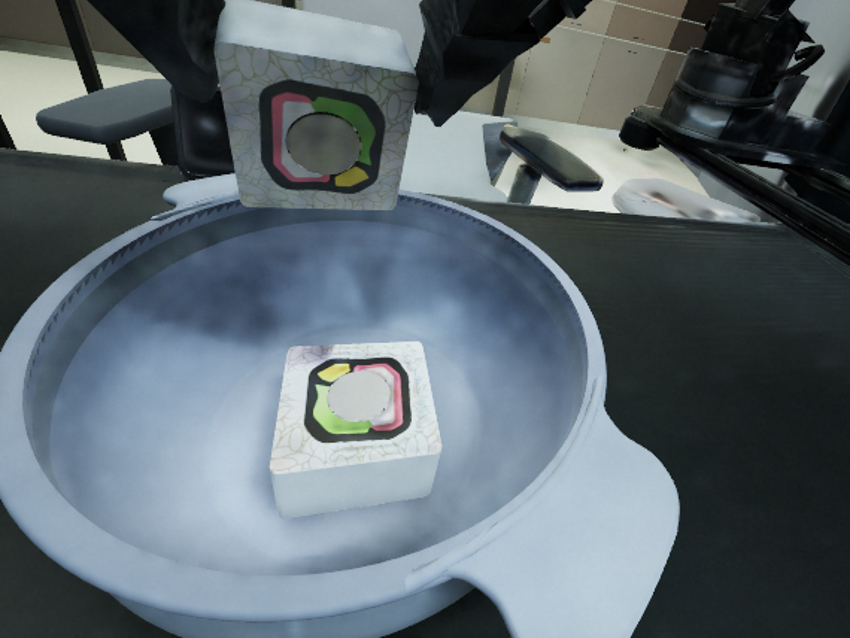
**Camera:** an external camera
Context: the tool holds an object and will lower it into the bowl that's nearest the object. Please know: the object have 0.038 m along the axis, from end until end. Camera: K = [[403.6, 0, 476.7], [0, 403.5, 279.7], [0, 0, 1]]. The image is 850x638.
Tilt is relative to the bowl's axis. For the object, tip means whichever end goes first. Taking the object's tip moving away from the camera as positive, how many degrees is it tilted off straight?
14°

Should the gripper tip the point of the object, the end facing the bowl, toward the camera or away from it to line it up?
Toward the camera

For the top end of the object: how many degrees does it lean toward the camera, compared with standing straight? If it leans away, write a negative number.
+14°

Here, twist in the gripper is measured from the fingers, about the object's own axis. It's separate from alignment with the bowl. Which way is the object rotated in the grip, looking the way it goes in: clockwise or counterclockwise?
counterclockwise

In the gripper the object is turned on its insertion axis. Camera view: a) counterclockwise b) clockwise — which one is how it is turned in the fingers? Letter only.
a

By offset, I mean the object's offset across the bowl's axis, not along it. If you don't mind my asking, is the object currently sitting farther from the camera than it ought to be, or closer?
farther

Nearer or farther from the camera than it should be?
farther

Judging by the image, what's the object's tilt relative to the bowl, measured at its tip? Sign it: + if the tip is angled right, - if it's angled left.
-3°

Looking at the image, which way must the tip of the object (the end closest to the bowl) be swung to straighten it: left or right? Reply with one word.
right

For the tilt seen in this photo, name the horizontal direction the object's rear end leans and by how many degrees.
Right, 3°

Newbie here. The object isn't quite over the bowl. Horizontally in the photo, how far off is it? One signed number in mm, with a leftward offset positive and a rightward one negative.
+8.6 mm

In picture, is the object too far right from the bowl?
No
